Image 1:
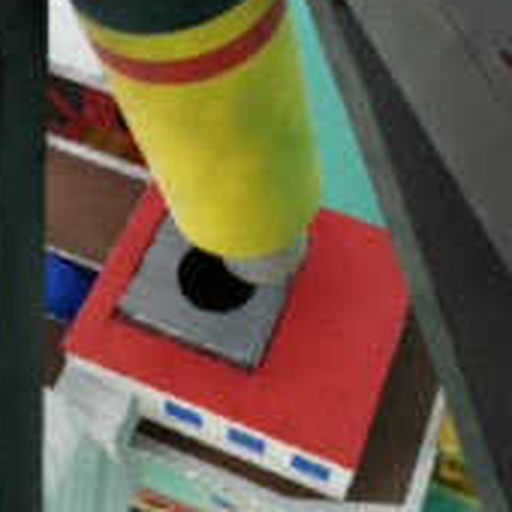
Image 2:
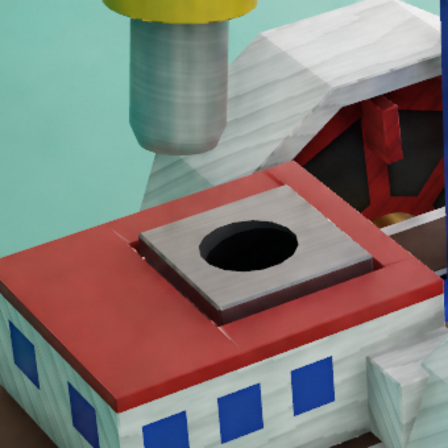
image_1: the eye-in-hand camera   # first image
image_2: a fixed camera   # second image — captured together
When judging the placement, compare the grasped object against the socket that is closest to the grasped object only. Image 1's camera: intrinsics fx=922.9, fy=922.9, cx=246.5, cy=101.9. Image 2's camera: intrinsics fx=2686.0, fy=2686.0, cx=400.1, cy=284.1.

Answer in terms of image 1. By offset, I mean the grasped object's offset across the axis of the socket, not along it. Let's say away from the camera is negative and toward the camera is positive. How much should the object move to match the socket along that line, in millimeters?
-4.8 mm

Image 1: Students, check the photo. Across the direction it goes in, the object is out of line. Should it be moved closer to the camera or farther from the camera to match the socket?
Farther

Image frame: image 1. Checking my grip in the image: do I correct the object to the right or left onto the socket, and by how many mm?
Left, 8.0 mm

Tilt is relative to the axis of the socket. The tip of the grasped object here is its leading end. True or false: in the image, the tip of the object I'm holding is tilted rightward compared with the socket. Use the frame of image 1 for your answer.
True

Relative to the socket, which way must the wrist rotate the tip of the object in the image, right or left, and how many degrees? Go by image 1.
Left, 10.4 degrees

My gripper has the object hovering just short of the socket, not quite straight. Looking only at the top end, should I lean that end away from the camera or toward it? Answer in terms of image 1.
Away from the camera.

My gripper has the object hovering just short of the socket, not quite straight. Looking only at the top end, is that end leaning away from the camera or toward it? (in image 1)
Toward the camera.

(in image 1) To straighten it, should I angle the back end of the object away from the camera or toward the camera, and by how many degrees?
Away from the camera, 2.2 degrees
